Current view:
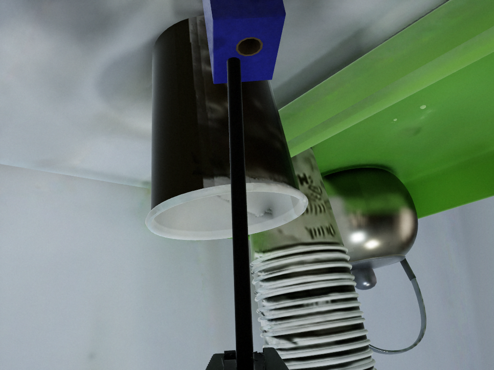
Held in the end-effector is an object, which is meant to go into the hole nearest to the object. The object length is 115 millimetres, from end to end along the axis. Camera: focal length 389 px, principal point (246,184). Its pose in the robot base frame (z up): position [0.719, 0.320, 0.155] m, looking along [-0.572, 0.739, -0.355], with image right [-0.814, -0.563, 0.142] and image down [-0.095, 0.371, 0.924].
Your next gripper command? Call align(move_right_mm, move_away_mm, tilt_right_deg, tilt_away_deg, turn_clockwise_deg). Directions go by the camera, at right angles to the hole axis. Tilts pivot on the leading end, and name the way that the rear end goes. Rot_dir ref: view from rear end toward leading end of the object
align(5.8, 7.3, 6, -2, 0)
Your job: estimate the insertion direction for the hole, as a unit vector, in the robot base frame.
[0.00, 0.00, -1.00]
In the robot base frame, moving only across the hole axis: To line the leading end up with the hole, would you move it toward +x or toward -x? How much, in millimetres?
9.1 mm -x
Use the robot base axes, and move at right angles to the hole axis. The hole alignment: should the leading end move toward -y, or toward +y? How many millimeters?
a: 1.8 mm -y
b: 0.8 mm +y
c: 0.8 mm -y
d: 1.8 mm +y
d
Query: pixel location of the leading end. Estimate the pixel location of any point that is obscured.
(233,61)
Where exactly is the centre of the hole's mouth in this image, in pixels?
(249,46)
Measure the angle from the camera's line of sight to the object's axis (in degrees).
54
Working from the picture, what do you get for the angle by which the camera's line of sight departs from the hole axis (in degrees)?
50
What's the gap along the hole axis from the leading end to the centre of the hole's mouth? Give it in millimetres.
10.5 mm
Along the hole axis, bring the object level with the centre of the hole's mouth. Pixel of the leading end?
(229,34)
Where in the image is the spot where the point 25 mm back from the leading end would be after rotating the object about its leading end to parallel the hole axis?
(244,132)
